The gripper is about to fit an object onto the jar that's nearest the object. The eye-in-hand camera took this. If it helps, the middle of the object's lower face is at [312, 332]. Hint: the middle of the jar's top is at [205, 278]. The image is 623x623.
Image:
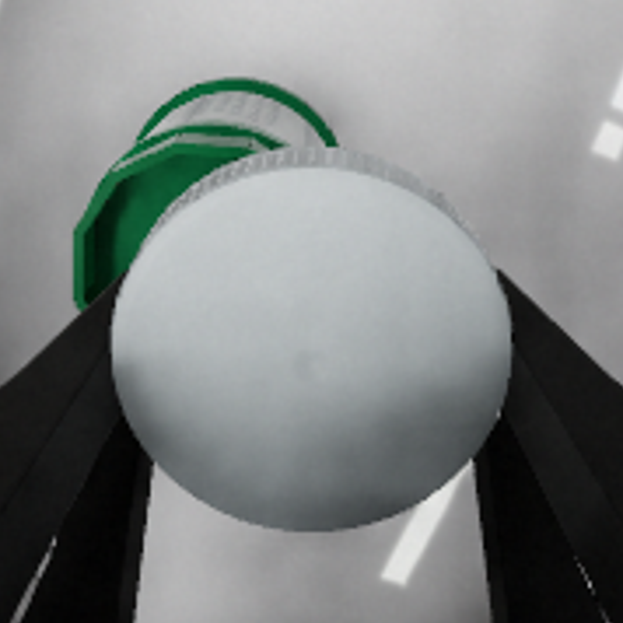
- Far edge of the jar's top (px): [185, 400]
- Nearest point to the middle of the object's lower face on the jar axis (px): [187, 327]
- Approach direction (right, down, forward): [0.01, -0.14, 0.99]

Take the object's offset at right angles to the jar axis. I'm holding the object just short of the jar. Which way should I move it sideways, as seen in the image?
Left.

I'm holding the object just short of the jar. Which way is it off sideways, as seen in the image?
Right.
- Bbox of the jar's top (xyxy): [71, 143, 343, 401]
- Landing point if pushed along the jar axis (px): [312, 281]
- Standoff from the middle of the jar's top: 16.6 mm
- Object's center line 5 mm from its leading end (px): [311, 349]
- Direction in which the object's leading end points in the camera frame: [0.01, -0.12, 0.99]
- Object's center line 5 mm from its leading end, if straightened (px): [311, 350]
